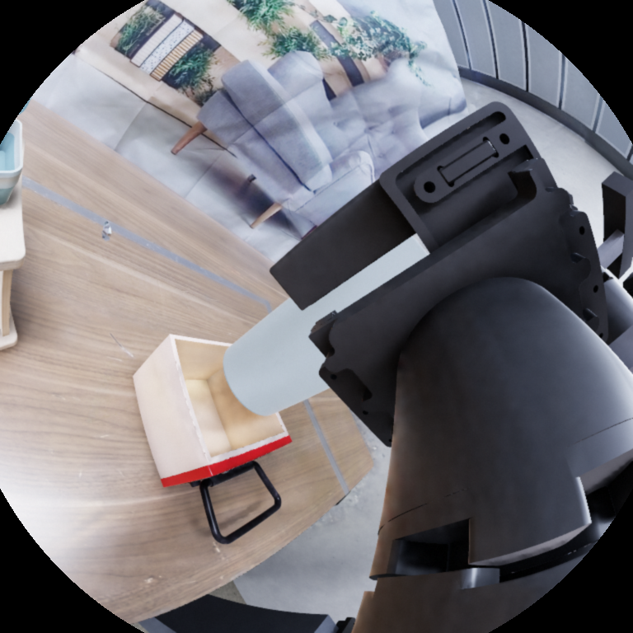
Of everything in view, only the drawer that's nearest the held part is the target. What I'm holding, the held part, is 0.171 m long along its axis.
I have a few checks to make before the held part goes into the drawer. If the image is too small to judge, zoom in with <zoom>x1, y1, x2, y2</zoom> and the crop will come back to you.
<zoom>100, 310, 320, 530</zoom>
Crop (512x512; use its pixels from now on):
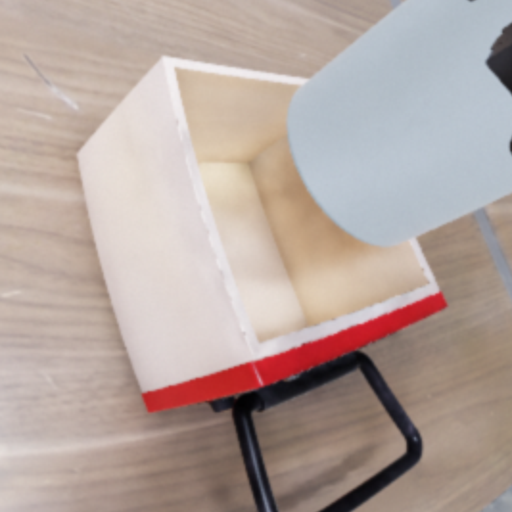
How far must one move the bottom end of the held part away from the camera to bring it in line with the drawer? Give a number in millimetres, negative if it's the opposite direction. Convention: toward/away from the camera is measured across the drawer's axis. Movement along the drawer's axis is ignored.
-5.3
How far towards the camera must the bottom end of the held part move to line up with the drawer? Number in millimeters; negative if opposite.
+5.3
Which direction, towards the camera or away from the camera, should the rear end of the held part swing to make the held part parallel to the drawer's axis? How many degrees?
Towards, 3.4 degrees
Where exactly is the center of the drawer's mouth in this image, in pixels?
[309, 191]
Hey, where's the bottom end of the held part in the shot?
[353, 163]
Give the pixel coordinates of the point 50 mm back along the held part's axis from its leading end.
[454, 100]
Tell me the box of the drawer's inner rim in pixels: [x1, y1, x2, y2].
[173, 65, 429, 344]
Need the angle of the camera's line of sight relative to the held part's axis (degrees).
57.5 degrees
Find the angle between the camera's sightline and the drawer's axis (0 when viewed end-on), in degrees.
48.9 degrees
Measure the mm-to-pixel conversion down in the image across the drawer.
2.5
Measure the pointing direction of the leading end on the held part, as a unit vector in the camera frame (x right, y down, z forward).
[-0.81, 0.54, 0.21]
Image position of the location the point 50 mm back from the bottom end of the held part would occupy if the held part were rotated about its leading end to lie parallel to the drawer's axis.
[451, 102]
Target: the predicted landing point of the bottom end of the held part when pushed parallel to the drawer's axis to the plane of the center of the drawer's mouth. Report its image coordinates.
[316, 186]
